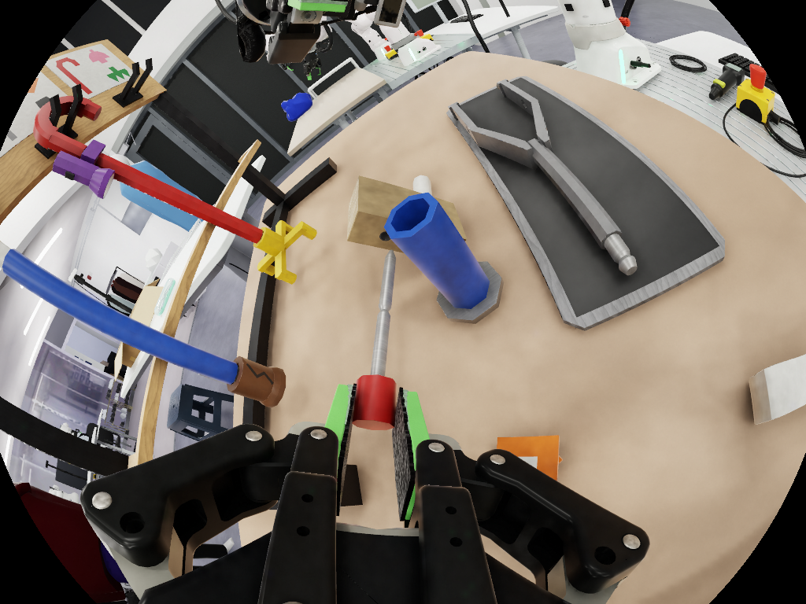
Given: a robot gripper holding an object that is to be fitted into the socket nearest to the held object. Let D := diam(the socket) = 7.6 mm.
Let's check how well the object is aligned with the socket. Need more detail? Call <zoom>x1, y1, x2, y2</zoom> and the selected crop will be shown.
<zoom>330, 190, 430, 290</zoom>
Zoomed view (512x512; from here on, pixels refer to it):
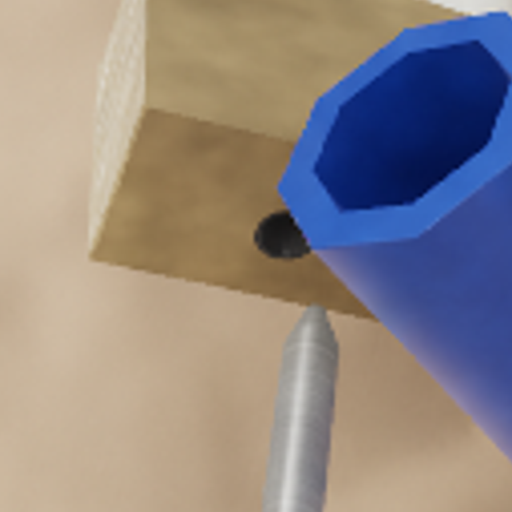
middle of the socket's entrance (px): (287, 235)
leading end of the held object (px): (315, 311)
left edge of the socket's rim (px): (259, 238)
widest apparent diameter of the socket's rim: 56 px
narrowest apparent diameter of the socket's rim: 42 px
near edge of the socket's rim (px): (285, 214)
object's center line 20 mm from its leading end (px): (302, 426)
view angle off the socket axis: 41°
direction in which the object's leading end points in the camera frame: [0.05, -0.79, 0.61]
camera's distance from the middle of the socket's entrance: 20.6 cm
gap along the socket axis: 17.6 mm
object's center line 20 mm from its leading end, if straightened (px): (328, 430)
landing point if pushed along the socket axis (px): (306, 221)
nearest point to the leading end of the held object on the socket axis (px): (296, 326)
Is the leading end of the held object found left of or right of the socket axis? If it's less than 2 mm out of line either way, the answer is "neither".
right
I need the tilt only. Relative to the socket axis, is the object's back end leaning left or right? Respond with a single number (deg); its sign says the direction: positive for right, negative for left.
-9
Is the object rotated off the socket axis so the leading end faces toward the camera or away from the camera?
away
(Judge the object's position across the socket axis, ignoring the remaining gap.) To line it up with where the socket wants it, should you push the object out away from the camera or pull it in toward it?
Push out
